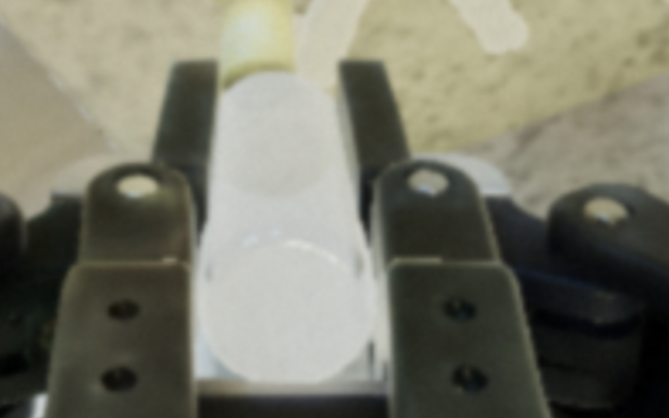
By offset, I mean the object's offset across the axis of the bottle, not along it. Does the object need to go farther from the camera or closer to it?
Closer to the camera, by 5 mm.

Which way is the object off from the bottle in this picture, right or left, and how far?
Right, 2 mm

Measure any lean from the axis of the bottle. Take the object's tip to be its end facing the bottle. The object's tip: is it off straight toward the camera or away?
Away, by 25°.

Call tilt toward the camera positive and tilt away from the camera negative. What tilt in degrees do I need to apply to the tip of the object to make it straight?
+25°

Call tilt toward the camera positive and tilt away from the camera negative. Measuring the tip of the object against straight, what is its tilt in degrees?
-25°
